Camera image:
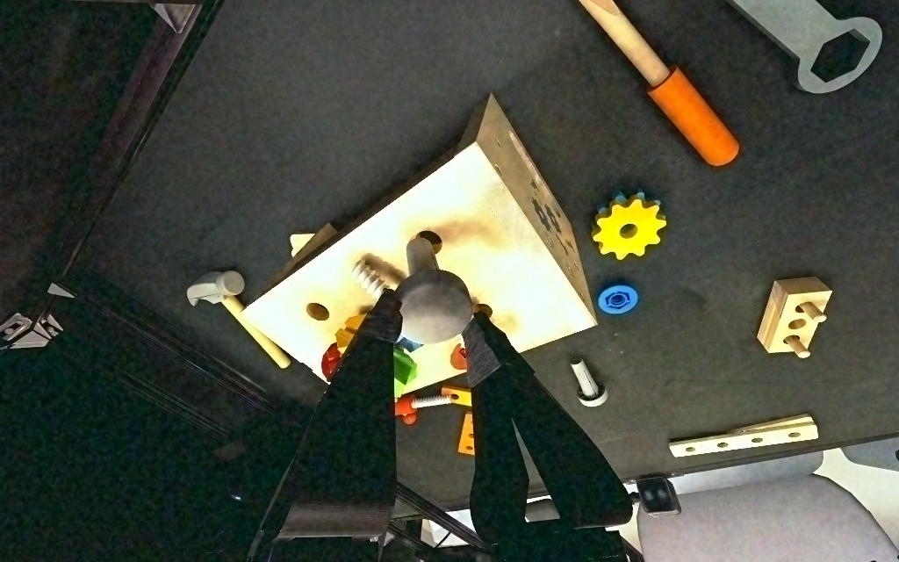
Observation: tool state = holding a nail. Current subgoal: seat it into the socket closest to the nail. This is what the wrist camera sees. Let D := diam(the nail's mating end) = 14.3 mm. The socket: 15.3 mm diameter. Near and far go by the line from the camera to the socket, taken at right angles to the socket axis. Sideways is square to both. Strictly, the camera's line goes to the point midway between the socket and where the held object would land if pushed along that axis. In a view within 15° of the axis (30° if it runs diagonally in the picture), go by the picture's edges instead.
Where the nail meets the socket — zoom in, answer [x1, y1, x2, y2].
[330, 220, 450, 340]
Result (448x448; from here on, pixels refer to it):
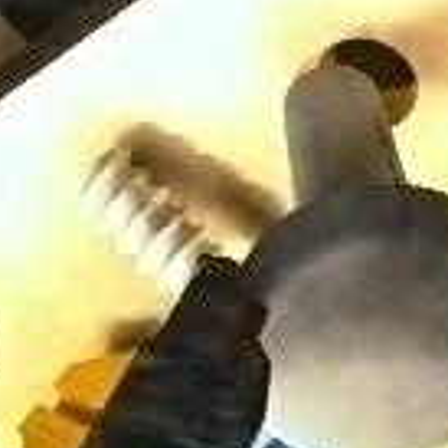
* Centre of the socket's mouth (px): (365, 85)
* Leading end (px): (331, 107)
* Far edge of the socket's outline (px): (348, 126)
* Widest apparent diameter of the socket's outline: 107 px
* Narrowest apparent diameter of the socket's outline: 89 px
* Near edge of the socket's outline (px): (382, 42)
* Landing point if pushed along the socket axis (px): (340, 85)
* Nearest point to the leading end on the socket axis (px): (356, 108)
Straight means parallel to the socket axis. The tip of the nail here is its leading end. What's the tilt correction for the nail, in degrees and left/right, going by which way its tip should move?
17° right
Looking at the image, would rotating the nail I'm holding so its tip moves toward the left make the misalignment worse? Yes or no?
Yes
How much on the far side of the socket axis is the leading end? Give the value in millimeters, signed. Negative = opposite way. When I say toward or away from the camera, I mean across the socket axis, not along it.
1.5
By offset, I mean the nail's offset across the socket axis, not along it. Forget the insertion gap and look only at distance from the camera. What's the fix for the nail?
Move it toward the camera.
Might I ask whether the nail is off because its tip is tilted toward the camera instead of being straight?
No
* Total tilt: 19°
